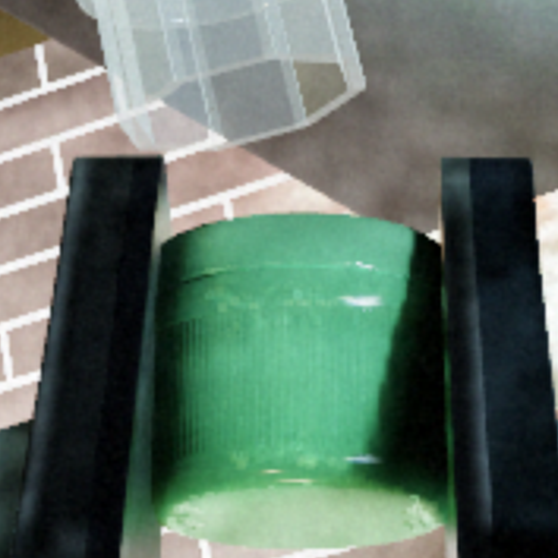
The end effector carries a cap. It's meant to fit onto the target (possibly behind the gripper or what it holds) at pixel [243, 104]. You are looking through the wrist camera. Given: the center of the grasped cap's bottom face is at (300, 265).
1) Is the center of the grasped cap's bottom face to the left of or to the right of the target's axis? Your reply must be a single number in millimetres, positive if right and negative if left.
1.4

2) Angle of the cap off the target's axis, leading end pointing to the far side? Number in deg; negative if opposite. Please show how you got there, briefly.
If it were straight, the cap would be seen about 76° from end-on
It's seen about 71° from end-on
Its rear end leans 76 - 71 = 5° to the near side, so its leading end points to the far side
Answer: 5

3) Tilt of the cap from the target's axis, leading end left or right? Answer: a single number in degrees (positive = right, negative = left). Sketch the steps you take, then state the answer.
Leading end at (300, 265)
10 mm back along its center line: (301, 389)
If it were straight, that would be at (329, 388)
The difference has a component of 27.5 px left
At about 12.67 px/mm, that's 27.5 / 12.67 = 2.2 mm
Its rear end leans asin(2.2 / 10) = 13° that way, so its leading end points right
Answer: 13

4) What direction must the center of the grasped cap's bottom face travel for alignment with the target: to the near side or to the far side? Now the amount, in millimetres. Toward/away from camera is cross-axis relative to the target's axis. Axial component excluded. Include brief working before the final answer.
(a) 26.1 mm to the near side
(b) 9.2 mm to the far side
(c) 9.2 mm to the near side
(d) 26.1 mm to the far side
Leading end at (300, 265), target at (243, 104)
Gap along the axis ≈ 11.3 mm
Pushed straight on, it lands at (268, 135)
Its miss has a component of 35.9 px to the far side
Scale that way ≈ 3.91 px/mm
Offset = 35.9 / 3.91 = 9.2 mm
Answer: c
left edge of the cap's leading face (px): (147, 269)
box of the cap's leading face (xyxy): [146, 209, 453, 313]
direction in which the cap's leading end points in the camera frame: [0.00, -0.83, 0.55]
